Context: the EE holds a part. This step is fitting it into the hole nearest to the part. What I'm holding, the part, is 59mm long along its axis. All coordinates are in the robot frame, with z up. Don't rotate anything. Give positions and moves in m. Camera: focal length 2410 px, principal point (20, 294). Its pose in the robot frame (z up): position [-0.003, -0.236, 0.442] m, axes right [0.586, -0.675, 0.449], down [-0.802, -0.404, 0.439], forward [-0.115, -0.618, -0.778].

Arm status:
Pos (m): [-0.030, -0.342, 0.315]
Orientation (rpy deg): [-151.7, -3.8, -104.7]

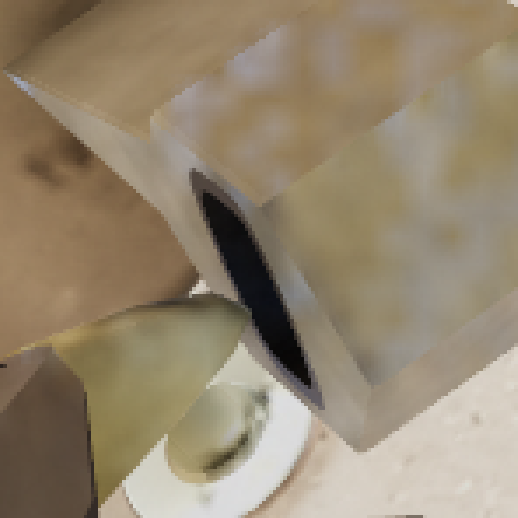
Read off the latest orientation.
[-151.7, -3.8, -104.7]
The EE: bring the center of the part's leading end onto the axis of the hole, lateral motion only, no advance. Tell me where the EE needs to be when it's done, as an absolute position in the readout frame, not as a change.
[-0.031, -0.343, 0.313]
